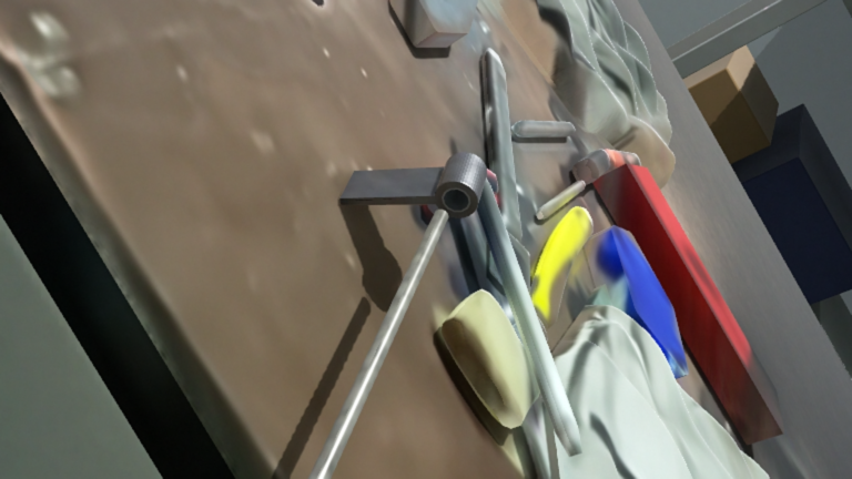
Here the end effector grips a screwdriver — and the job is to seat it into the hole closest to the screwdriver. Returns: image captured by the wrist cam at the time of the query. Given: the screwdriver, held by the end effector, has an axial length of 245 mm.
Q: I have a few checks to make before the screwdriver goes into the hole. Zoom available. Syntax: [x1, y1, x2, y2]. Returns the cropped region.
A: [370, 160, 490, 280]
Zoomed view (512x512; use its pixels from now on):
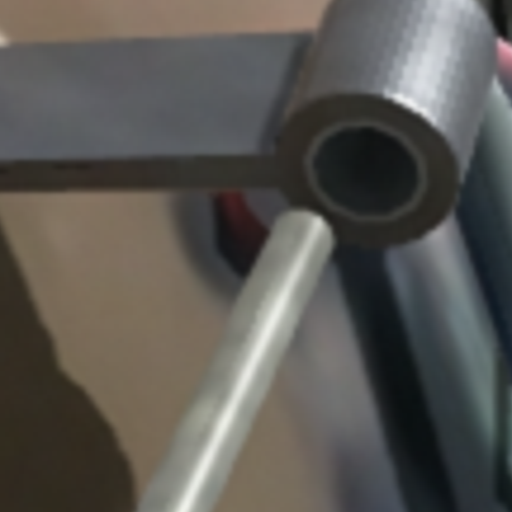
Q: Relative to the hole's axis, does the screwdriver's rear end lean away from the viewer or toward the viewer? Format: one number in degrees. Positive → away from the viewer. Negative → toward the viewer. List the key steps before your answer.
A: If it were straight, the screwdriver would be seen about 37° from end-on
It's seen about 37° from end-on
Its rear end leans 37 - 37 = 0°
So: 0
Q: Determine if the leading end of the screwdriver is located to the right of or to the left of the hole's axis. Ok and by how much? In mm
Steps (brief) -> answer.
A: Leading end at (303,236), hole at (366,171)
Gap along the axis ≈ 8.5 mm
Pushed straight in, it lands at (323,178)
Its miss has a component of 38.0 px to the left
Scale that way ≈ 12.11 px/mm
Offset = 38.0 / 12.11 = 3.1 mm
So: Left, 3.1 mm
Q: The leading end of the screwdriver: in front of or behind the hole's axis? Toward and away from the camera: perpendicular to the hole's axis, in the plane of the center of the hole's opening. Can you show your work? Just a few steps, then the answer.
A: Leading end at (303,236), hole at (366,171)
Gap along the axis ≈ 8.5 mm
Pushed straight in, it lands at (323,178)
Its miss has a component of 20.4 px away from the viewer
Scale that way ≈ 9.75 px/mm
Offset = 20.4 / 9.75 = 2.1 mm
So: Behind
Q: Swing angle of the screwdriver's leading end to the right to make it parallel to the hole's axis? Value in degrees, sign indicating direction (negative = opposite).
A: -3
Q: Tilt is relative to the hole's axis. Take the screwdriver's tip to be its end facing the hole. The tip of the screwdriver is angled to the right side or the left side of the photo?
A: It is angled to the right side.
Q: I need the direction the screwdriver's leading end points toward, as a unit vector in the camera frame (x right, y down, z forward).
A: [0.27, -0.57, 0.78]
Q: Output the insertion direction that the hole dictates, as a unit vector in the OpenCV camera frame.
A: [0.21, -0.59, 0.78]
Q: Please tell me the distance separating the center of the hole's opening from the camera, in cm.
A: 31.7 cm
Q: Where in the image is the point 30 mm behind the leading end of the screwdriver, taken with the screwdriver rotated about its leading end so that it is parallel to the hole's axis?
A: (223,461)
